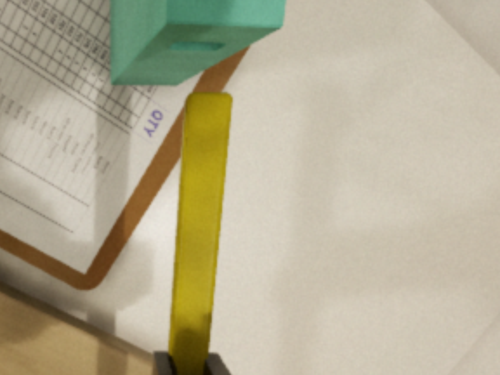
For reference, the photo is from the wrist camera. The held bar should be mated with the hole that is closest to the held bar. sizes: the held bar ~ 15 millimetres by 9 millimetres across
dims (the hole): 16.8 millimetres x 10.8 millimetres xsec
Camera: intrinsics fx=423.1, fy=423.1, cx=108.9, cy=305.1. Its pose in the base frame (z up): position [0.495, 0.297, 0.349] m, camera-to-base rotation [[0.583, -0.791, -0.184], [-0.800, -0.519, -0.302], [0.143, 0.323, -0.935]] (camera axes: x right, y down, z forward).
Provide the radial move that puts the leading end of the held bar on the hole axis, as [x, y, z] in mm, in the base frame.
[-3.0, 4.0, 0.1]
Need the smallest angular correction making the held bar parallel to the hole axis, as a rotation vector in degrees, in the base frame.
[2, -3, 2]
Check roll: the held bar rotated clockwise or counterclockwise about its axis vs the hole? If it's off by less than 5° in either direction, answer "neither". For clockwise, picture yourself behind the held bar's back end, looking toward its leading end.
Counterclockwise
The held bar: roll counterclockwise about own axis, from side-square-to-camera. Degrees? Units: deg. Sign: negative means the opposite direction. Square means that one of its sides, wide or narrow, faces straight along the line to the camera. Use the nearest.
-10
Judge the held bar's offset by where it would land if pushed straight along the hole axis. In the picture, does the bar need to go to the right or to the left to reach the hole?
It needs to go to the left.
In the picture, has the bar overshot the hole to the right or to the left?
It has overshot to the right.
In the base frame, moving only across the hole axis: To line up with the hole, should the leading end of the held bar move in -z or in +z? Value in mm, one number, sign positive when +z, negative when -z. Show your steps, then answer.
Move right ≈ -4.7 mm, along [0.56, -0.76, 0.33]
Move away from the camera ≈ -1.8 mm, along [0.20, -0.27, -0.94]
z: -4.7 × 0.33 + -1.8 × -0.94 = 0.1 mm
So: +0.1
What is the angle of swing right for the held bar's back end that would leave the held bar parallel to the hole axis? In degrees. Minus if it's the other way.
+1
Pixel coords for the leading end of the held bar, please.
(208, 93)
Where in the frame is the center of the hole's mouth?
(196, 46)
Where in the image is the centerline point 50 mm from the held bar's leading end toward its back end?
(196, 245)
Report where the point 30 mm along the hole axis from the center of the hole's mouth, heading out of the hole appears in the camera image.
(191, 147)
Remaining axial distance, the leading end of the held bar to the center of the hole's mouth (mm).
13.4 mm
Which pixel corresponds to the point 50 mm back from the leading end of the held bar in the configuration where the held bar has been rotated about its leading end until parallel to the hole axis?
(198, 244)
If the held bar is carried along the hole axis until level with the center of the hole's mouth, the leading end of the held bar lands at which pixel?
(211, 47)
